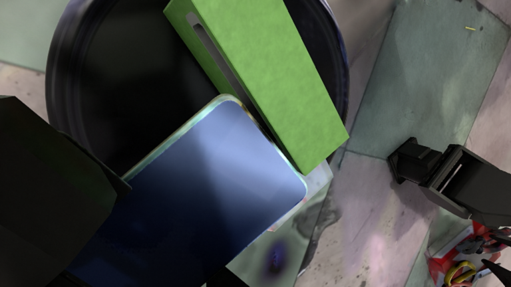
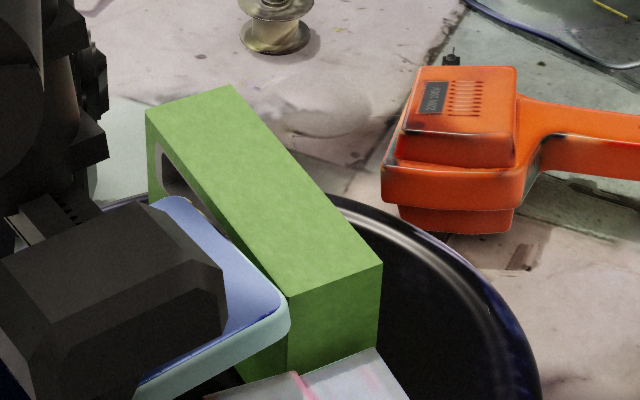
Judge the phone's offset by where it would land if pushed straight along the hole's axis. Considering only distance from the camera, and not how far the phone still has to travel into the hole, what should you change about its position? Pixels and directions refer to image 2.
Move it farther from the camera
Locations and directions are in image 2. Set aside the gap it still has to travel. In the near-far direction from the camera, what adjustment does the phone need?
Move it farther from the camera.
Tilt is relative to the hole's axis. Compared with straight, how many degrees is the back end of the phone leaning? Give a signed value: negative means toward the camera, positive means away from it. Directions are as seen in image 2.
+2.0°
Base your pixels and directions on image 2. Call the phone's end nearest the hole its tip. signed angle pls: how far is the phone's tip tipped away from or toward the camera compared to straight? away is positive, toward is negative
-2.0°
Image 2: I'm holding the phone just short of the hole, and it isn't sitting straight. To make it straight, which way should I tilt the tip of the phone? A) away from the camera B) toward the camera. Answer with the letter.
A
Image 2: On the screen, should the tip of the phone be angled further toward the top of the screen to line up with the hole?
No
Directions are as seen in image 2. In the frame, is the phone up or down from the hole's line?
It's down from the line in the frame.
